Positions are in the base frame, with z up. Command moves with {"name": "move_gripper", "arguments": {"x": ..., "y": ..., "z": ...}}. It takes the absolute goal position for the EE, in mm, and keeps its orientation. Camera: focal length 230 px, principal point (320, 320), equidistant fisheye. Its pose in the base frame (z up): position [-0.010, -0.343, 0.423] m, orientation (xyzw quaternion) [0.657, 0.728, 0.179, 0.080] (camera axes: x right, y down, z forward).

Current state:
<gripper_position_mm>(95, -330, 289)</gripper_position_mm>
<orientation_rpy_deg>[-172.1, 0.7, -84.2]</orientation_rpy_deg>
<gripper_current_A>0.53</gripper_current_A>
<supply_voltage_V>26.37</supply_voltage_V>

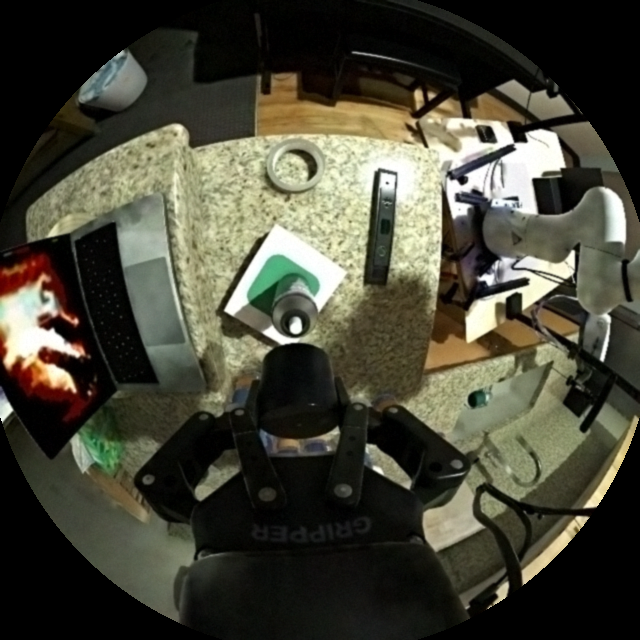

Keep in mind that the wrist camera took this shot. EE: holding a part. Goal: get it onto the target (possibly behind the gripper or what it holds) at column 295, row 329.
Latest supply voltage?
26.37 V

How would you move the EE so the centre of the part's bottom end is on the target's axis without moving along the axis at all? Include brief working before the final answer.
Now at (95, -330, 289)
Move by (-8, 0, 0)
x: 95 - 8 = 87
y: -330 + 0 = -330
z: 289 + 0 = 289
Answer: {"name": "move_gripper", "arguments": {"x": 87, "y": -330, "z": 289}}

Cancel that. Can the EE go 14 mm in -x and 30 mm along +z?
{"name": "move_gripper", "arguments": {"x": 81, "y": -330, "z": 319}}
